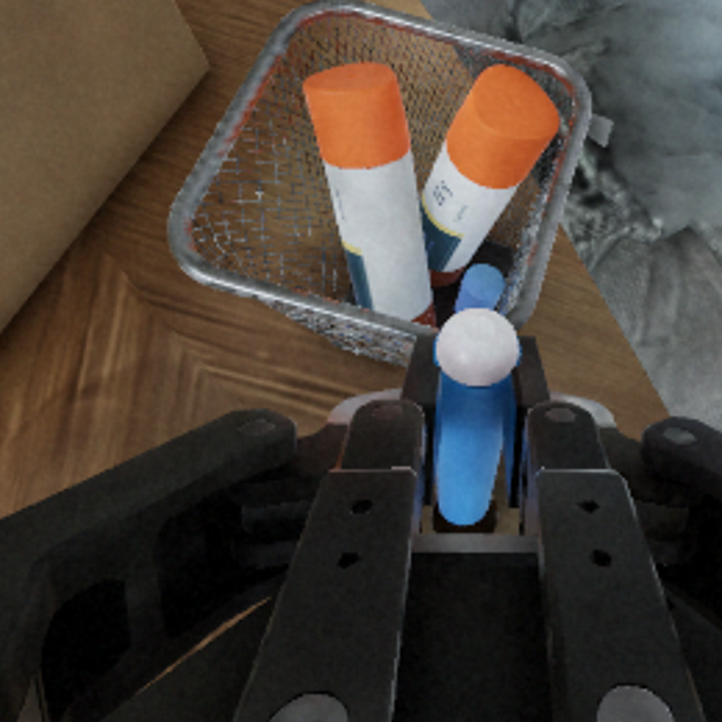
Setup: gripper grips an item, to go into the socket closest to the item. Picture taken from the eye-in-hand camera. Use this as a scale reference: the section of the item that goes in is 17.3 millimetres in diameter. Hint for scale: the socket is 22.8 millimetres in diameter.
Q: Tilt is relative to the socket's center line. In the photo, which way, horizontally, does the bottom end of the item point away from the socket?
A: Left

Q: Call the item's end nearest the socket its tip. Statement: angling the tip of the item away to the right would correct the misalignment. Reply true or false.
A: true

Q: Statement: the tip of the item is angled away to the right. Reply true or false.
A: false

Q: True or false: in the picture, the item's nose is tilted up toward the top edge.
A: False

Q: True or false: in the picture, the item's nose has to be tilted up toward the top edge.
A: True

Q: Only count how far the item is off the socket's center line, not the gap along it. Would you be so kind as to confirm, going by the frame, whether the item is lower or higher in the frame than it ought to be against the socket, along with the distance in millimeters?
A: Higher, 5 mm

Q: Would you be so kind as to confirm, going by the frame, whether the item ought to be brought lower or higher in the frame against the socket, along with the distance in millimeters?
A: Lower, 5 mm
